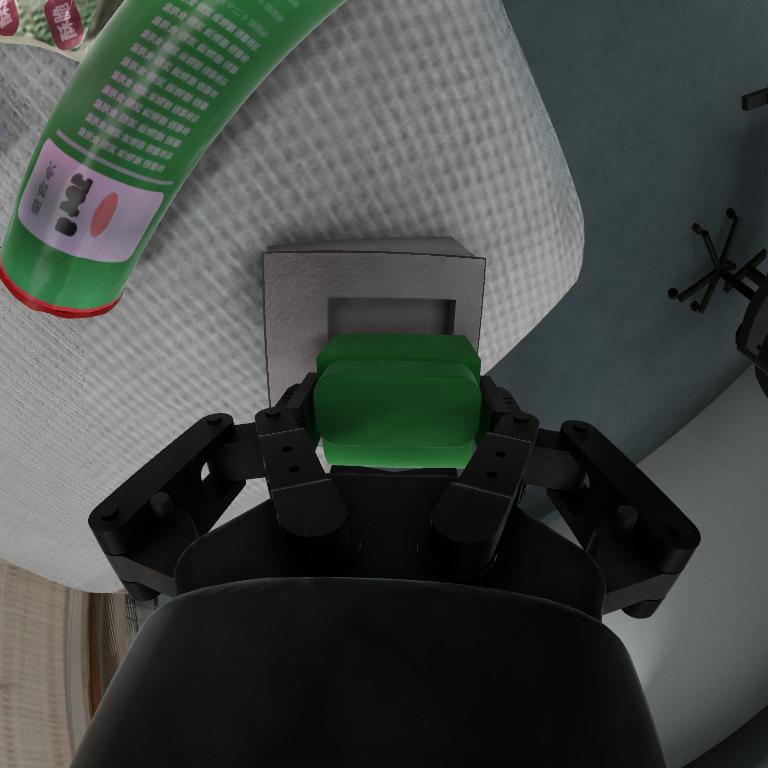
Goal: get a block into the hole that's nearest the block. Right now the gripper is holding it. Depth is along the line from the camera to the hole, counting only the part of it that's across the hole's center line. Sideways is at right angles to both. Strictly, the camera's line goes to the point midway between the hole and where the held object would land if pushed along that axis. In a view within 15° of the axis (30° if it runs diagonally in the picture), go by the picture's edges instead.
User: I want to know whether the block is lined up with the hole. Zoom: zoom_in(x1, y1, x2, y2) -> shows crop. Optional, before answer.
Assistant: zoom_in(270, 160, 580, 470)
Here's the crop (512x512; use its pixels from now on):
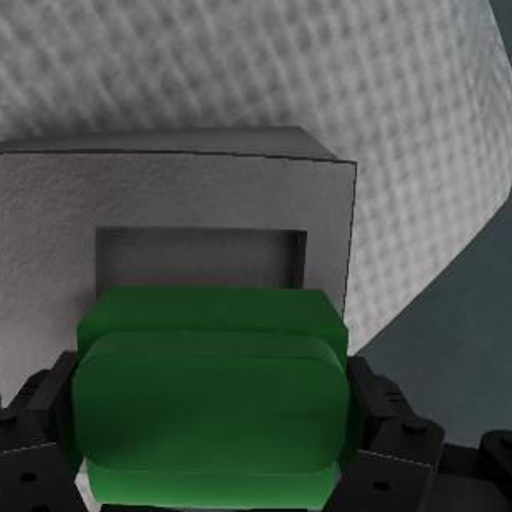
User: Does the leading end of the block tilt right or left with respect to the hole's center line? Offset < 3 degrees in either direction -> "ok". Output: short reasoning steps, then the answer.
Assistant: Leading end at [214, 385]
50 mm back along its center line: [209, 470]
If it were straight, that would be at [250, 469]
The difference has a component of 37.8 px left
At about 4.57 px/mm, that's 37.8 / 4.57 = 8.3 mm
Its back end leans asin(8.3 / 50) = 10° that way, so its leading end points right
So: Right
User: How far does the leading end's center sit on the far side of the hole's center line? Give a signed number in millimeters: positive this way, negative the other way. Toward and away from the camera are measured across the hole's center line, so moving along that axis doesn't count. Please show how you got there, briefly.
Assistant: Leading end at [214, 385], hole at [200, 326]
Gap along the axis ≈ 11.7 mm
Pushed straight in, it lands at [208, 370]
Its miss has a component of 43.9 px away from the camera
Scale that way ≈ 3.08 px/mm
Offset = 43.9 / 3.08 = 14.3 mm
So: 14.3
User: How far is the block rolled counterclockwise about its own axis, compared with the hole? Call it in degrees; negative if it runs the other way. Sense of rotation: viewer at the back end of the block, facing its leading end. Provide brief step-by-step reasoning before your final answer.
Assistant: Across its leading end, its midline runs from [111, 383] to [317, 386]
Matched to the hole, that would run from [111, 379] to [317, 390]
So it's rolled about 2° counterclockwise
So: 2
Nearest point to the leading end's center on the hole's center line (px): [205, 338]
